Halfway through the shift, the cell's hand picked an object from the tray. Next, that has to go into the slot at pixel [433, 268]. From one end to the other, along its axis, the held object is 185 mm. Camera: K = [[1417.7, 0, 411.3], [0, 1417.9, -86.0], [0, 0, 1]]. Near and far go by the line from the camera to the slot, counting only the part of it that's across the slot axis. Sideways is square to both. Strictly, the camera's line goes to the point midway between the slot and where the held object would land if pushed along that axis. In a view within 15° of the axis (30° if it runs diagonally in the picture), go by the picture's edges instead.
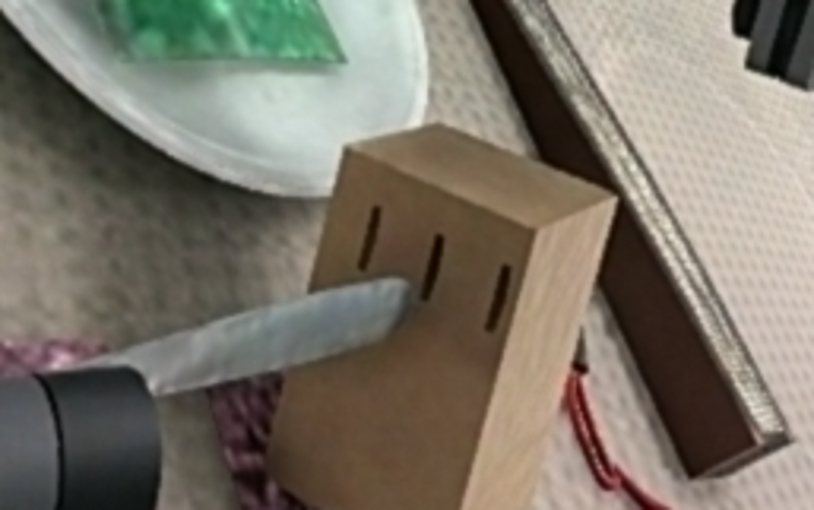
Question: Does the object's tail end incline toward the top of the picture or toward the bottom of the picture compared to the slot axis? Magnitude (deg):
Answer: 6 deg up

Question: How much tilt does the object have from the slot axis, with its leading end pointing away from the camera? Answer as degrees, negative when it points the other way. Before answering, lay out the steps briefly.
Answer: If it were straight, the object would be seen about 33° from end-on
It's seen about 41° from end-on
Its tail end leans 41 - 33 = 8° further from the camera, so its leading end points nearer to the camera
=> -8

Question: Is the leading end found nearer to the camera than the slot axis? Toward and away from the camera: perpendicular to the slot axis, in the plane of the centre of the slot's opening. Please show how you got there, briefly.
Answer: Leading end at (412, 302), slot at (433, 268)
Gap along the axis ≈ 4.2 mm
Pushed straight in, it lands at (422, 297)
Its miss has a component of 20.8 px further from the camera
Scale that way ≈ 4.31 px/mm
Offset = 20.8 / 4.31 = 4.8 mm
=> No

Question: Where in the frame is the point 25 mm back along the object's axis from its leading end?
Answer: (324, 325)

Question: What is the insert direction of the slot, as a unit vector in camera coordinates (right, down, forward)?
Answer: [0.50, 0.01, 0.87]

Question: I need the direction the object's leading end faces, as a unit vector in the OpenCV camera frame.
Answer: [0.64, 0.05, 0.77]

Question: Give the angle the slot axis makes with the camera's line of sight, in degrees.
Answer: 32

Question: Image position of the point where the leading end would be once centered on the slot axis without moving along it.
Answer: (422, 272)
